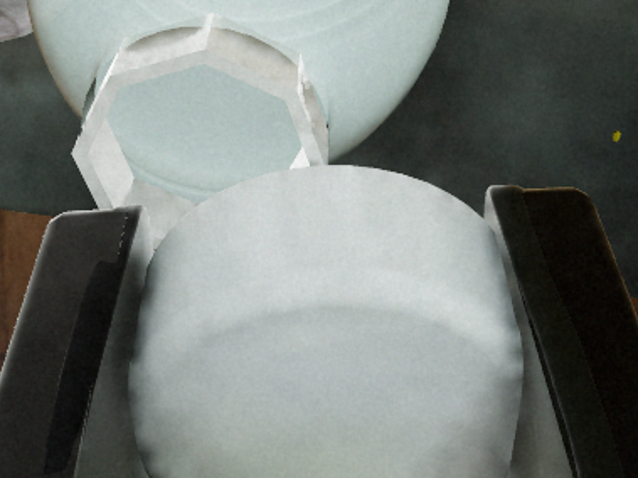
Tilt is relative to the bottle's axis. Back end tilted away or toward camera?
away
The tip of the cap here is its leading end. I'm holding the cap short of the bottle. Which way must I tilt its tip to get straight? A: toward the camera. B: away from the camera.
B
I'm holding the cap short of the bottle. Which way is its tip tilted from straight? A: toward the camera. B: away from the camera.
A
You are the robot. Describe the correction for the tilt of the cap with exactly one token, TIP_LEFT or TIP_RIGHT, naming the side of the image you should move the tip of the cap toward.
TIP_RIGHT
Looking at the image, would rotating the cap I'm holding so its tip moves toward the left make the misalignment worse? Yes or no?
Yes
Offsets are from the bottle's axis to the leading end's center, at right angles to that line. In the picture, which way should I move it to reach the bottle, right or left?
left
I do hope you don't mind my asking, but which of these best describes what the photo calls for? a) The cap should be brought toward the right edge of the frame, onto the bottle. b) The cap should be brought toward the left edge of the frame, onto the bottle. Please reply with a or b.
b
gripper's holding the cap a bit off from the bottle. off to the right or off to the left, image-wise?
to the right
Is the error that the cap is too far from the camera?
No
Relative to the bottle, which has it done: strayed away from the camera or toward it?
toward
